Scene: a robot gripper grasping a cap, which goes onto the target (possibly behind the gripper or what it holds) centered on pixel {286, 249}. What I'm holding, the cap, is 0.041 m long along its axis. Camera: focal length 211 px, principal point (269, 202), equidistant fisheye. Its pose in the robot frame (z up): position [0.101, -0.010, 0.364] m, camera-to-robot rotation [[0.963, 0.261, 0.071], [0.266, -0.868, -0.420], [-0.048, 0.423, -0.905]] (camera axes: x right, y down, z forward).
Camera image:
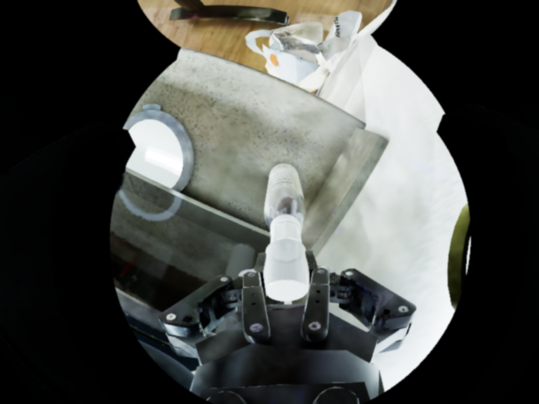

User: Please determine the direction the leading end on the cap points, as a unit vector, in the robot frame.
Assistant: [-0.06, 0.16, -0.99]
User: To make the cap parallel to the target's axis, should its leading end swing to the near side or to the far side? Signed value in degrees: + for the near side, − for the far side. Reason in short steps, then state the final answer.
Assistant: If it were straight, the cap would be seen about 39° from end-on
It's seen about 49° from end-on
Its tail end leans 49 - 39 = 10° to the far side, so its leading end points to the near side
=> -10
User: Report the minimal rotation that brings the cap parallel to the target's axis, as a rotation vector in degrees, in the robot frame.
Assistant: [-9, -4, 0]
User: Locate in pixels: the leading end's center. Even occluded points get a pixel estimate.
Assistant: (285, 252)
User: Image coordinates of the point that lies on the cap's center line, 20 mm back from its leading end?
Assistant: (286, 270)
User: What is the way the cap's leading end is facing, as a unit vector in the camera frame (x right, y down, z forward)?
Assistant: [0.03, -0.57, 0.82]
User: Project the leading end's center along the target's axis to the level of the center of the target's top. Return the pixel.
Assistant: (285, 248)
